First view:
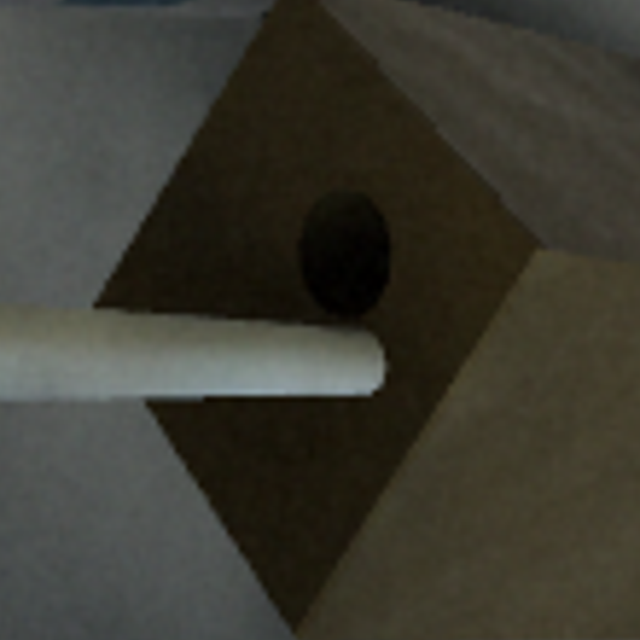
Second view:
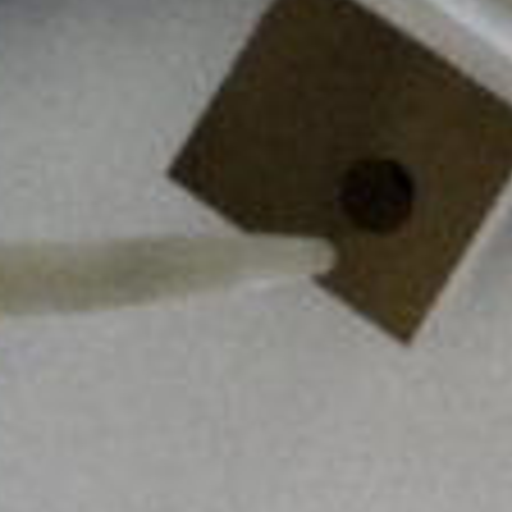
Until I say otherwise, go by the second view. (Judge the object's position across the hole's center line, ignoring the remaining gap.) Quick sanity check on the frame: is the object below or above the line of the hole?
Below
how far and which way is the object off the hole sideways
5.3 mm left
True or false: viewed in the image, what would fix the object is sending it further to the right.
True
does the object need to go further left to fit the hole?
no
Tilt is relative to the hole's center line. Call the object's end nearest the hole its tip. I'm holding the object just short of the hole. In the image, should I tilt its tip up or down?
Up
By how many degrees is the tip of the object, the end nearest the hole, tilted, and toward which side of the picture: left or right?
3° to the right
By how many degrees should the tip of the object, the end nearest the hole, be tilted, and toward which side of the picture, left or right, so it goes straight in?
3° to the left
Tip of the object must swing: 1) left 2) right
1
